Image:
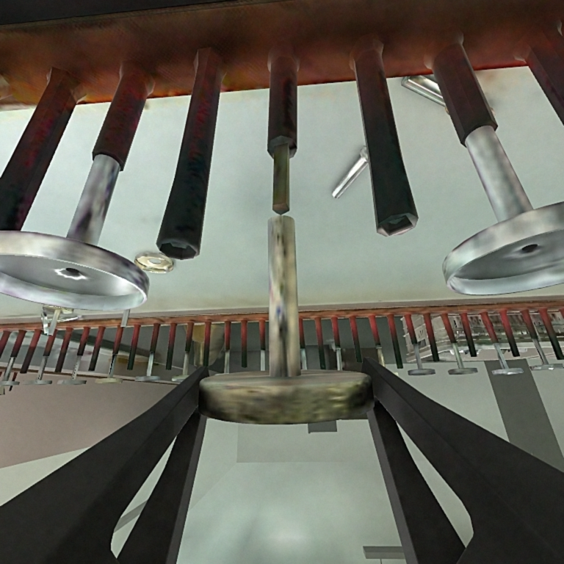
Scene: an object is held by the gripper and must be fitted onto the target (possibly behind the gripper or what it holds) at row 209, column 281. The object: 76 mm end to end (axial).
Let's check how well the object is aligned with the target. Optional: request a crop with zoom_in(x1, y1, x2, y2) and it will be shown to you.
zoom_in(230, 190, 330, 290)
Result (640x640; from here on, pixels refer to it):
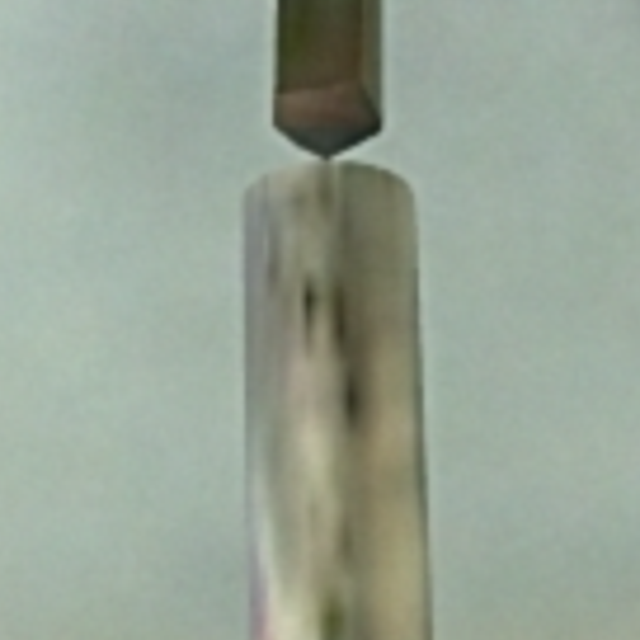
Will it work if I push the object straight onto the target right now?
No. Tilt the object's tail end 9 deg toward the camera, pivoting on its leading end. Then slide it straight on.
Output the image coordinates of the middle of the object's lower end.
(328, 203)
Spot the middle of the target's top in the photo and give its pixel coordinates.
(328, 124)
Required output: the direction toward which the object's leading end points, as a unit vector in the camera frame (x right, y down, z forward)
[-0.03, -0.97, 0.25]
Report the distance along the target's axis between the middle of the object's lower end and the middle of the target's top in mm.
7 mm
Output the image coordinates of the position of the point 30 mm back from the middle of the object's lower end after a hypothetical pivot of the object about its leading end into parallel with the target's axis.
(338, 588)
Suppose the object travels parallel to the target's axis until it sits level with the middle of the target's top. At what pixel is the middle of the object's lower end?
(326, 119)
